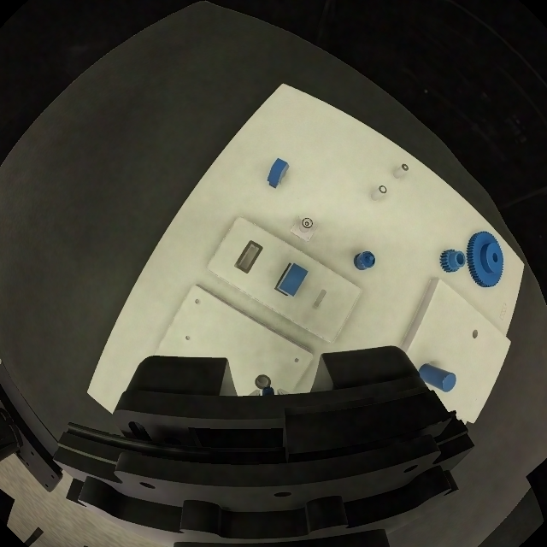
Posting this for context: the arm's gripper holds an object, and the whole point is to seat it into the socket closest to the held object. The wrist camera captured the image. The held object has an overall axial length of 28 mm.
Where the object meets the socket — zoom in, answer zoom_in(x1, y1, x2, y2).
zoom_in(220, 320, 320, 420)
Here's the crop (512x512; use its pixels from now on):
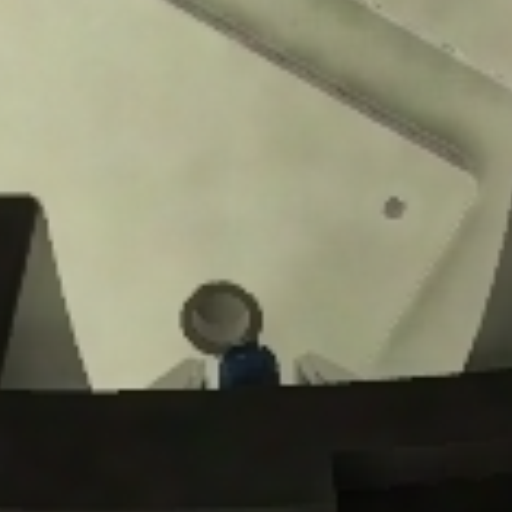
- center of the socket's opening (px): x=221, y=320
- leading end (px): x=248, y=366
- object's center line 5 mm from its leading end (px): x=249, y=382
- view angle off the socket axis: 19.4°
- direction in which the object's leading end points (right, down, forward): [-0.05, 0.00, 1.00]
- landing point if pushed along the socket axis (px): x=244, y=315

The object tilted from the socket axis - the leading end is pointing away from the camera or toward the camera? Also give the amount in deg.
Hard to tell from this view: somewhere between 12.0° toward and 17.0° away. I'd look again from closer, or from another side.
